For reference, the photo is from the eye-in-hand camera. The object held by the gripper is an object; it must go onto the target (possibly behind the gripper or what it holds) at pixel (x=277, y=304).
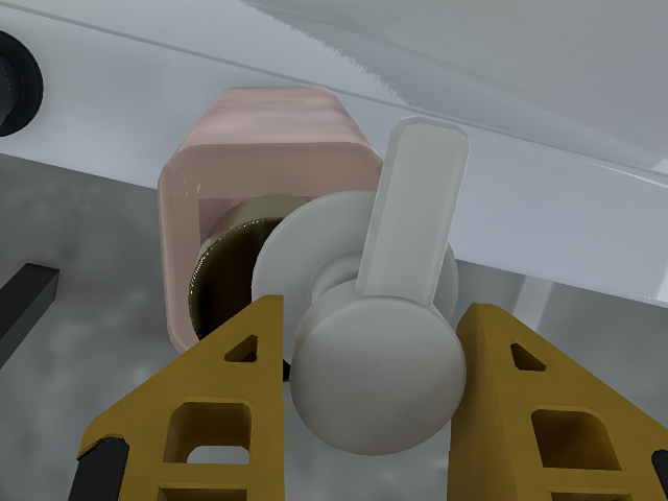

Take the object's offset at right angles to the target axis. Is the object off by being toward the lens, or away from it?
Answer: Toward the lens, 8.2 mm.

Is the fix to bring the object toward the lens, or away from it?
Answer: Away from the lens, 8.2 mm.

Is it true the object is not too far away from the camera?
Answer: Yes

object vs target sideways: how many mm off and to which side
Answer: 17.0 mm, right

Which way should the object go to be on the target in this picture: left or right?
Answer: left

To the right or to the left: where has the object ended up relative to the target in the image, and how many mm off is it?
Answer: To the right, 17.0 mm

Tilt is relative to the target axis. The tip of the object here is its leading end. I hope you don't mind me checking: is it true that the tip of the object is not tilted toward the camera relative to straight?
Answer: No

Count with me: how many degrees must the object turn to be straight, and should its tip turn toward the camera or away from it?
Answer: 2 degrees, away from the camera.
